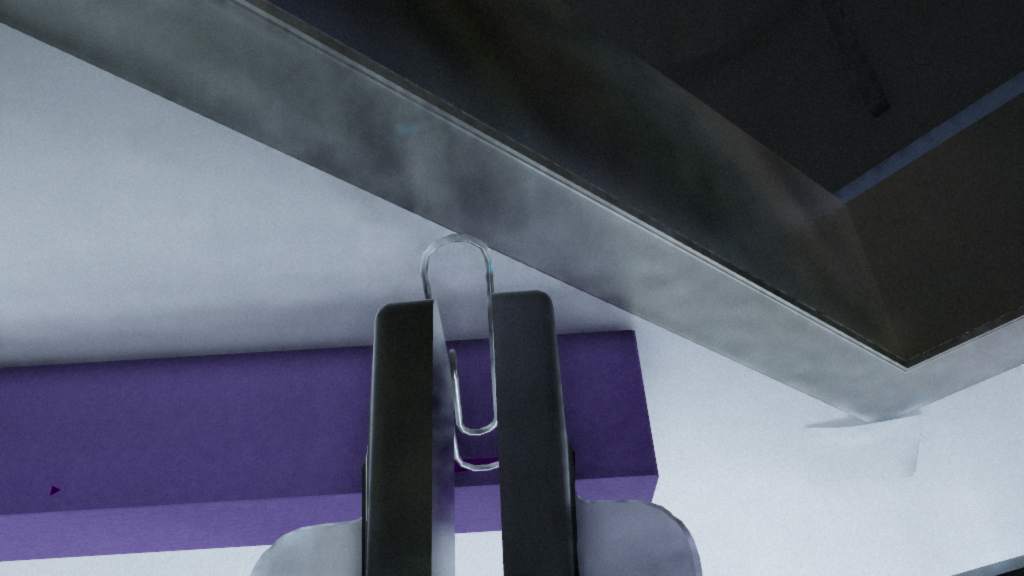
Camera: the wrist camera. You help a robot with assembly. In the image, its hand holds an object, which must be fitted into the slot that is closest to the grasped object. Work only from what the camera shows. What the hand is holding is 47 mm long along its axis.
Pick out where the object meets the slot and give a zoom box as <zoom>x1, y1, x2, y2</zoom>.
<zoom>350, 250, 610, 510</zoom>
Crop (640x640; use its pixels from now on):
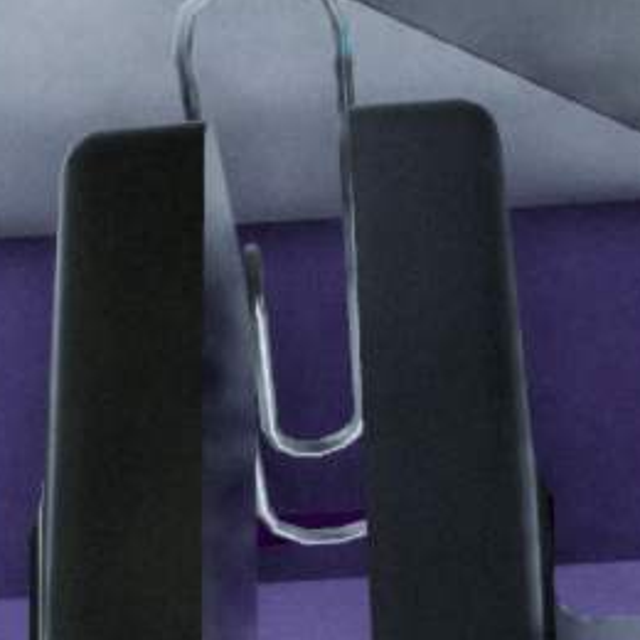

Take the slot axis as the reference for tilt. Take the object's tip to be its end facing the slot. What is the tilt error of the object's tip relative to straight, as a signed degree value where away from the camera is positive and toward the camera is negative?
-11°

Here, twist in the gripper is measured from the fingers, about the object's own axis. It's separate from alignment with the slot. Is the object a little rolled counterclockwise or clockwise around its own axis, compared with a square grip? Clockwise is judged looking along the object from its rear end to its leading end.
Counterclockwise

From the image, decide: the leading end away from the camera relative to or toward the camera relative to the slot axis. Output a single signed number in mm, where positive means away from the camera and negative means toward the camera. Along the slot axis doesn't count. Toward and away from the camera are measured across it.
-1.6

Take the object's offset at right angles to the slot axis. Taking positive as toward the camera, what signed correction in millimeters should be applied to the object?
-1.6 mm
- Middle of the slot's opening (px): (303, 528)
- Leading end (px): (339, 540)
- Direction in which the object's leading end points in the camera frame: [0.04, 0.73, 0.68]
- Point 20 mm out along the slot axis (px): (279, 381)
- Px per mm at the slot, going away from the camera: 14.6
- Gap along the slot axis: 1.0 mm
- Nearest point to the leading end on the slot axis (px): (302, 522)
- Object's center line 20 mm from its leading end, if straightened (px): (319, 392)
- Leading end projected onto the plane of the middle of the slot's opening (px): (340, 547)
